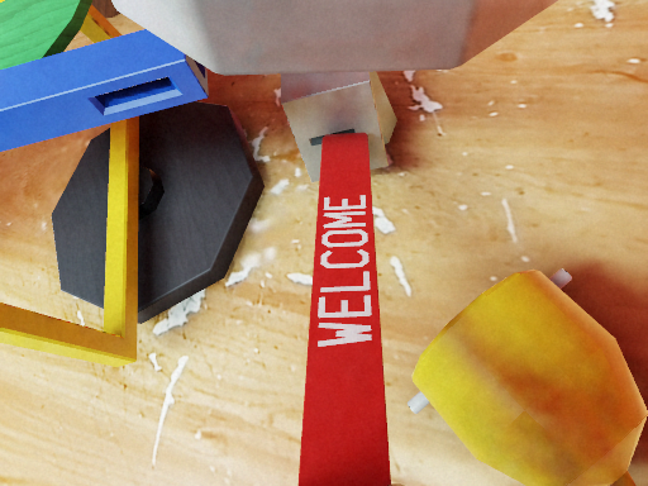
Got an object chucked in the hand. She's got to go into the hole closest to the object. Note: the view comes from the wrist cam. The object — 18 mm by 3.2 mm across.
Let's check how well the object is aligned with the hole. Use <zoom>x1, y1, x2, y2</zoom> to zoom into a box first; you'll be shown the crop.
<zoom>250, 100, 420, 270</zoom>
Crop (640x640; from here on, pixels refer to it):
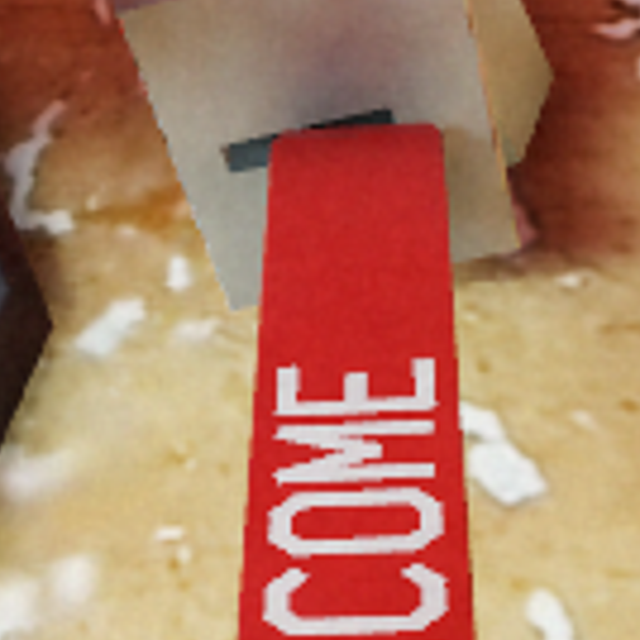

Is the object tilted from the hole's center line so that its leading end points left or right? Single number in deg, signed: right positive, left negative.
4

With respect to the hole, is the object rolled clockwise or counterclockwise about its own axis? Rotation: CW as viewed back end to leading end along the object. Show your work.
Across its leading end, its midline runs from [278, 136] to [436, 126]
Matched to the hole, that would run from [280, 147] to [435, 114]
So it's rolled about 9° clockwise
Answer: clockwise

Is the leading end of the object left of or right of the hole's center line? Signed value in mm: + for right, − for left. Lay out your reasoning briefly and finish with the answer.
Leading end at [357, 131], hole at [309, 141]
Gap along the axis ≈ 0.6 mm
Pushed straight in, it lands at [356, 127]
Its miss has a component of 49.0 px right
Scale that way ≈ 9.34 px/mm
Offset = 49.0 / 9.34 = 5.2 mm
Answer: 5.2

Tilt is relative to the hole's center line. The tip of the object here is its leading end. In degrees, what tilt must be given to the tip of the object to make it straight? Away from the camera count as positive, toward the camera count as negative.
-12°

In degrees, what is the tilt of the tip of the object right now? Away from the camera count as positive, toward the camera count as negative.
+12°

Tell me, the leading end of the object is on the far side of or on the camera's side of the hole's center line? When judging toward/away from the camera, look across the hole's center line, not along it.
camera's side

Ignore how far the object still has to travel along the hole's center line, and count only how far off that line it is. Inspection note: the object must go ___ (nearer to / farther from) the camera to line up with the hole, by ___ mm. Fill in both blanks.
Farther from, 1.1 mm
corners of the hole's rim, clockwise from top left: [219, 146], [391, 106], [399, 135], [229, 174]
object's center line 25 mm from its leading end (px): [357, 255]
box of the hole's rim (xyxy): [219, 106, 399, 174]
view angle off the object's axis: 28 degrees
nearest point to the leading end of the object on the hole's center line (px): [309, 144]
